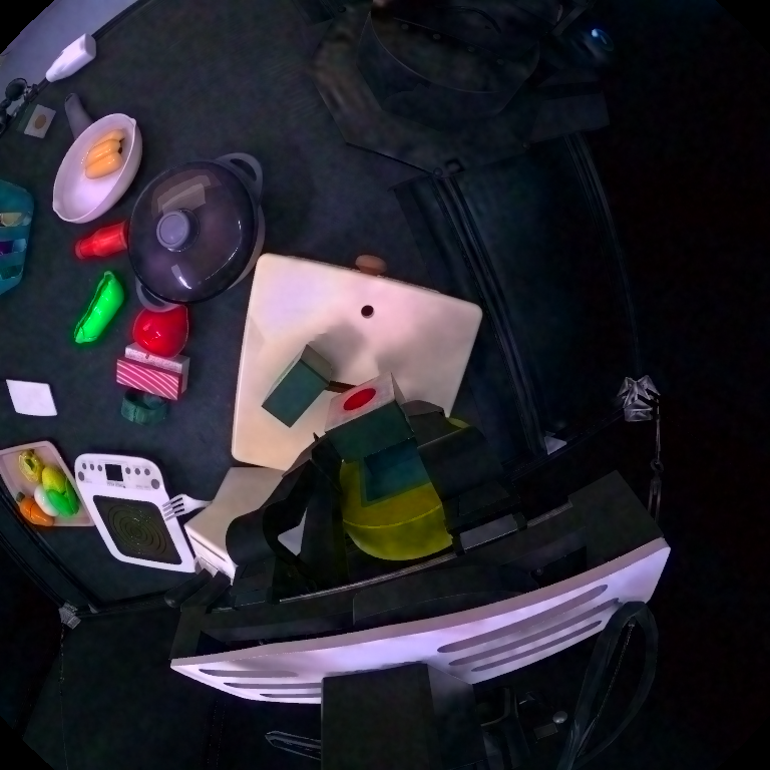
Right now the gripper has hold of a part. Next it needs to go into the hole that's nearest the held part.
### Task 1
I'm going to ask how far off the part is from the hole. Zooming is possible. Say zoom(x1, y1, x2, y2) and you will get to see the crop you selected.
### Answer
zoom(310, 350, 500, 540)
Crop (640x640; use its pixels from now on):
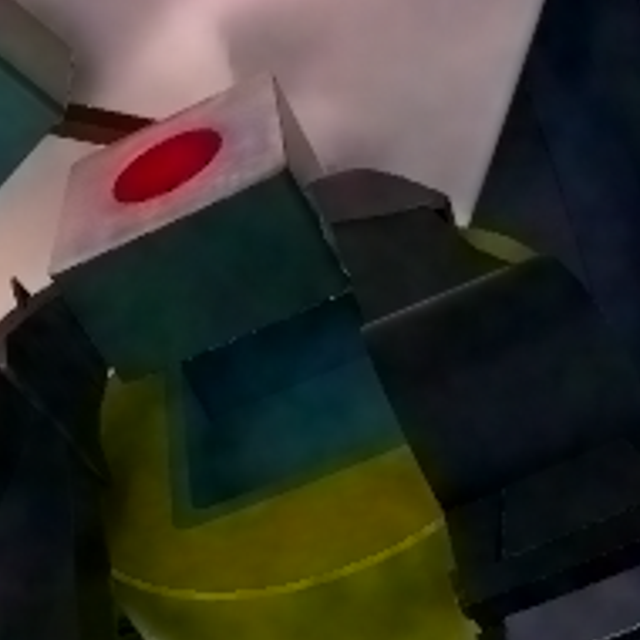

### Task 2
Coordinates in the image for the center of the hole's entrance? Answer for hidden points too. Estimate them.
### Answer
(305, 383)

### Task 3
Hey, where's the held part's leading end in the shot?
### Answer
(231, 275)

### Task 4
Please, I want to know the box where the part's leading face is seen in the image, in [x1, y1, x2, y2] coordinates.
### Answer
[121, 174, 353, 389]

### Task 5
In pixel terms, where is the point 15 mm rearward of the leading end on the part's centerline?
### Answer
(186, 199)

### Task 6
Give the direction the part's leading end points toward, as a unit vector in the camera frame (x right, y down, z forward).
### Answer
[0.44, 0.82, 0.38]

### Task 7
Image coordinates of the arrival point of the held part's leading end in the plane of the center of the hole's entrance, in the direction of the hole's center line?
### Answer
(264, 342)

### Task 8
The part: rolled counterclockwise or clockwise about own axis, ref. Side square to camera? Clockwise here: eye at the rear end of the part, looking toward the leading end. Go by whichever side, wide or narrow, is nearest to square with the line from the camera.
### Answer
clockwise

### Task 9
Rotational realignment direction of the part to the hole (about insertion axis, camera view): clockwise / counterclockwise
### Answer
counterclockwise

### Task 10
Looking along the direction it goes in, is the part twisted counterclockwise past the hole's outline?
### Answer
No.

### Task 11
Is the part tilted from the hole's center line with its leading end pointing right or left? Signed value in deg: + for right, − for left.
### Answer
4

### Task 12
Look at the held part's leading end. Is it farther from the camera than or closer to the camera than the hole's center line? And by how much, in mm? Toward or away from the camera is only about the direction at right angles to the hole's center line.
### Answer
15.8 mm farther

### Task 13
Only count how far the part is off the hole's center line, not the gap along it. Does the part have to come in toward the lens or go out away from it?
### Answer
in
